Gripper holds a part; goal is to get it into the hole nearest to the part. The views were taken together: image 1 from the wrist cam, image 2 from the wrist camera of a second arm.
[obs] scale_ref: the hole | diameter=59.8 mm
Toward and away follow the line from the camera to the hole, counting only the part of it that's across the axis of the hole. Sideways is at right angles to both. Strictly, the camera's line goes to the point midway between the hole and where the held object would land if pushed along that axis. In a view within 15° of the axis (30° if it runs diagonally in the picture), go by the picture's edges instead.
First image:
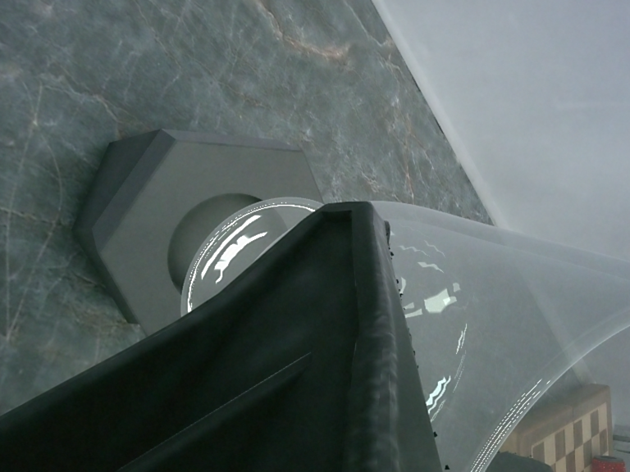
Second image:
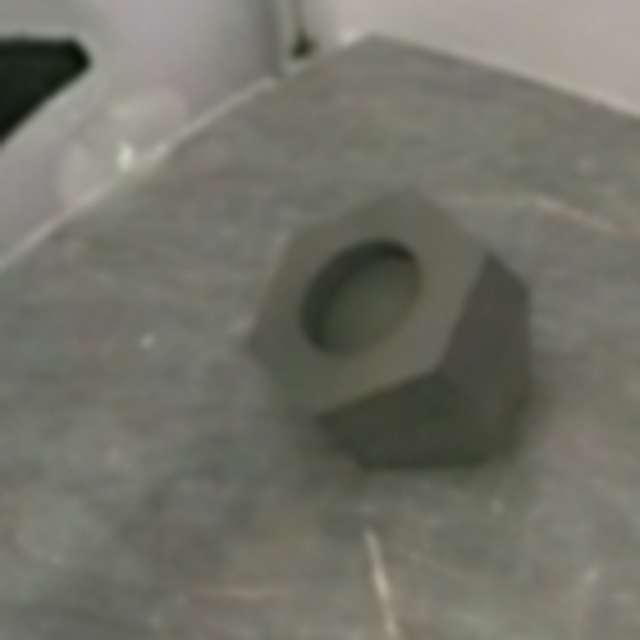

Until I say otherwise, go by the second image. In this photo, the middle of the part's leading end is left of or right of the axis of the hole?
Left
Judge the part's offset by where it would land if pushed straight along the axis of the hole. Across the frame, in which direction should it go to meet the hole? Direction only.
right
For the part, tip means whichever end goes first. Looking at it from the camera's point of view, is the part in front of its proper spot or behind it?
behind
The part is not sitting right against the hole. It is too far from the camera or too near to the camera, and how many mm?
Too far from the camera, by 32.4 mm.
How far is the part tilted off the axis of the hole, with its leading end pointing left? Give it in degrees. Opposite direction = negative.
5
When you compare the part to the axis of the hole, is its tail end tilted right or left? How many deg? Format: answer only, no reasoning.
Right, 5 degrees
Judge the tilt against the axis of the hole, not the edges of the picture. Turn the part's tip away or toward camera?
away
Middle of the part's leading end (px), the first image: (280, 297)
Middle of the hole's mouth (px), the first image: (231, 255)
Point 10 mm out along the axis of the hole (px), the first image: (237, 261)
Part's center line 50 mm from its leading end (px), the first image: (372, 364)
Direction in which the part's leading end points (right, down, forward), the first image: [-0.43, -0.19, 0.88]
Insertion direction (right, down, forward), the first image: [-0.37, -0.26, 0.89]
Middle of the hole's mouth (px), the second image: (358, 296)
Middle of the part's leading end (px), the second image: (125, 150)
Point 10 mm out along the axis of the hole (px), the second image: (346, 286)
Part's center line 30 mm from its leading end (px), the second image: (73, 111)
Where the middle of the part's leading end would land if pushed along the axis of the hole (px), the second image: (311, 272)
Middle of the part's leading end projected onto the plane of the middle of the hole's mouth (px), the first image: (191, 201)
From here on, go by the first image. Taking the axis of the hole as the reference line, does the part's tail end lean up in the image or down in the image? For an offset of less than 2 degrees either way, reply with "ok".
Up
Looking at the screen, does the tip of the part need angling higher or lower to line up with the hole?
Higher
